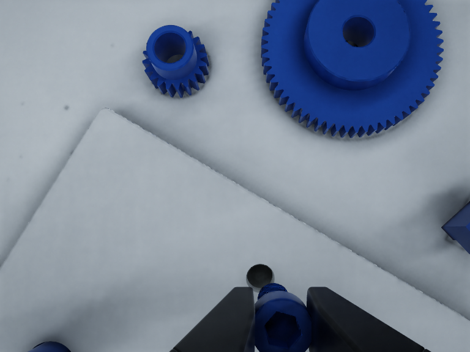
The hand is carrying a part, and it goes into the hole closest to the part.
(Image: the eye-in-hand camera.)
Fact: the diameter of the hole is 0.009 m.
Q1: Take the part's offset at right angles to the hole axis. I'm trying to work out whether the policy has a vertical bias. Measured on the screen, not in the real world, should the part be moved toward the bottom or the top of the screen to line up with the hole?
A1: Top
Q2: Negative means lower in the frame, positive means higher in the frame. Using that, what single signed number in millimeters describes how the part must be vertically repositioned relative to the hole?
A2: +2.5 mm
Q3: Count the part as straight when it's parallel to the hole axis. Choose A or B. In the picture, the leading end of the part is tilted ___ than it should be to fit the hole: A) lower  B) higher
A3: B
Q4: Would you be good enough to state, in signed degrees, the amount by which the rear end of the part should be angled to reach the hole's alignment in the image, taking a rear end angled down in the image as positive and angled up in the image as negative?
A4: -5.4°
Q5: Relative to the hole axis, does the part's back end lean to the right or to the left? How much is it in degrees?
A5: 1.5° right
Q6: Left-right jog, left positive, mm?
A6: 2.9 mm
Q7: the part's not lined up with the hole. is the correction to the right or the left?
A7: to the left
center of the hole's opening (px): (260,278)
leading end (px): (273,298)
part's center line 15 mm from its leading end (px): (277,312)
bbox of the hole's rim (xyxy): [246, 264, 274, 292]
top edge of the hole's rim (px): (260,264)
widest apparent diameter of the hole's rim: 28 px
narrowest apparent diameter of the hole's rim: 28 px
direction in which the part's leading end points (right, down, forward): [0.01, 0.02, 1.00]
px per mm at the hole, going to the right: 3.1
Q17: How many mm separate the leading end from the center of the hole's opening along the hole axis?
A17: Unclear when looking along the axis: roughly 20 to 38 mm. A look from the side would settle it.
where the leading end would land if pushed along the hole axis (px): (269,286)
